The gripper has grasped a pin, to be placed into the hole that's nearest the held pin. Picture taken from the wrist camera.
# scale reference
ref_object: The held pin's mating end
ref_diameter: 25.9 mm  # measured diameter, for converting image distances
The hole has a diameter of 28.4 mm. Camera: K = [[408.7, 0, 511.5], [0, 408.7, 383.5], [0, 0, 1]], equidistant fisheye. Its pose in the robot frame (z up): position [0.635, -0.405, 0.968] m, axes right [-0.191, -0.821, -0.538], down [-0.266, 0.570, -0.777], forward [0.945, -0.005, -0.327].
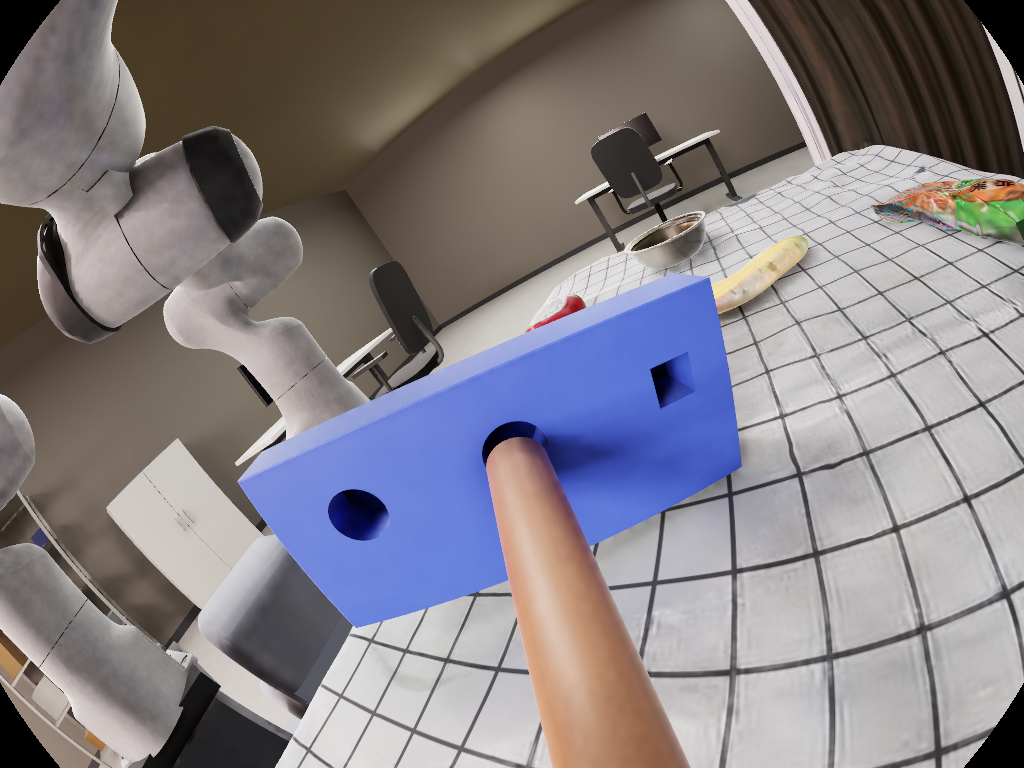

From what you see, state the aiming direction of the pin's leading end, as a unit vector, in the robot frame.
[1.00, -0.08, 0.06]

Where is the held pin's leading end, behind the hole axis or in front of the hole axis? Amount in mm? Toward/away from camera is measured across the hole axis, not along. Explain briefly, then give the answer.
Leading end at [516, 463], hole at [515, 452]
Gap along the axis ≈ 2.5 mm
Pushed straight in, it lands at [515, 460]
Its miss has a component of 7.4 px away from the viewer
Scale that way ≈ 2.08 px/mm
Offset = 7.4 / 2.08 = 3.6 mm
Answer: Behind, 3.6 mm

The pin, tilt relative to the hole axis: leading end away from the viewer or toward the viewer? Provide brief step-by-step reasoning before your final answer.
If it were straight, the pin would be seen about 30° from end-on
It's seen about 33° from end-on
Its back end leans 33 - 30 = 3° away from the viewer, so its leading end points toward the viewer
Answer: Toward

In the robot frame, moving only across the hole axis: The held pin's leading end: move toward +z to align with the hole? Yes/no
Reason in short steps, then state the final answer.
Move to the right ≈ 1.1 mm, along [-0.04, -0.96, -0.26]
Move away from the viewer ≈ -3.5 mm, along [0.01, 0.26, -0.97]
z: 1.1 × -0.26 + -3.5 × -0.97 = 3.1 mm
Answer: Yes

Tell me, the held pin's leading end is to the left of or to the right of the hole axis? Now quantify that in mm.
Left, 1.1 mm

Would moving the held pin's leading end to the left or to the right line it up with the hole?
Right

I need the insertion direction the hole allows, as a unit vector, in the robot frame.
[1.00, -0.04, 0.00]

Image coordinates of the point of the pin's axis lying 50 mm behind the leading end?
[543, 544]

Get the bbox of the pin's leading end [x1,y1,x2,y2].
[486, 435, 547, 488]

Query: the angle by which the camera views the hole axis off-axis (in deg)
28 deg

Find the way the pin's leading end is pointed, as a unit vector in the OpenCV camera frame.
[-0.16, -0.35, 0.92]
